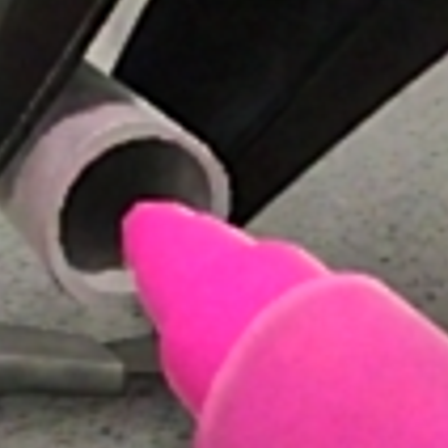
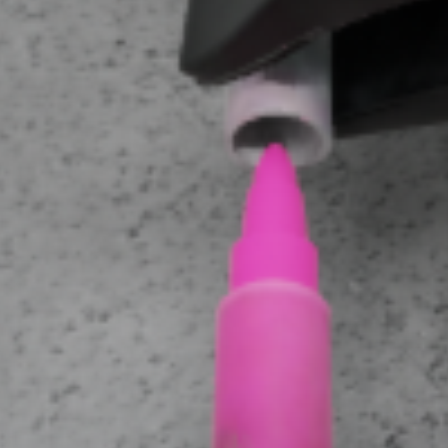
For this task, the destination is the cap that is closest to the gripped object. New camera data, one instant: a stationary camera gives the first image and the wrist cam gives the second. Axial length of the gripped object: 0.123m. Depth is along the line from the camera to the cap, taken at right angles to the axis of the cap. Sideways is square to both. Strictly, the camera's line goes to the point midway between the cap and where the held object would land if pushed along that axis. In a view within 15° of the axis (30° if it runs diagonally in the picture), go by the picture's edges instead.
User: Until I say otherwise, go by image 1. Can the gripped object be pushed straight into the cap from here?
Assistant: Yes. It's lined up and straight, so push it straight in.
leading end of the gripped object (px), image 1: (137, 217)
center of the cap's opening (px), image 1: (137, 216)
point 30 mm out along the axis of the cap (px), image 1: (359, 435)
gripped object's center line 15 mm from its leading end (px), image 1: (231, 312)
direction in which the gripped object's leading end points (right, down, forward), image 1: [-0.29, -0.38, 0.88]
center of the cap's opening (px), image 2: (276, 143)
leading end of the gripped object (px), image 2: (275, 145)
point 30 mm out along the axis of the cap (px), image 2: (276, 337)
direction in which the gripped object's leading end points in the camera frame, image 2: [-0.01, -0.94, 0.35]
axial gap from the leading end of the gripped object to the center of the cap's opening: 0.6 mm
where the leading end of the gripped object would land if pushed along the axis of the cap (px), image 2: (275, 141)
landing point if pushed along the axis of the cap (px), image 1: (134, 214)
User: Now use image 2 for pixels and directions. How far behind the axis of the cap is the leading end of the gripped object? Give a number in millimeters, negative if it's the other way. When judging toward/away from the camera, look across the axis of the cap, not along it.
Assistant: -0.3
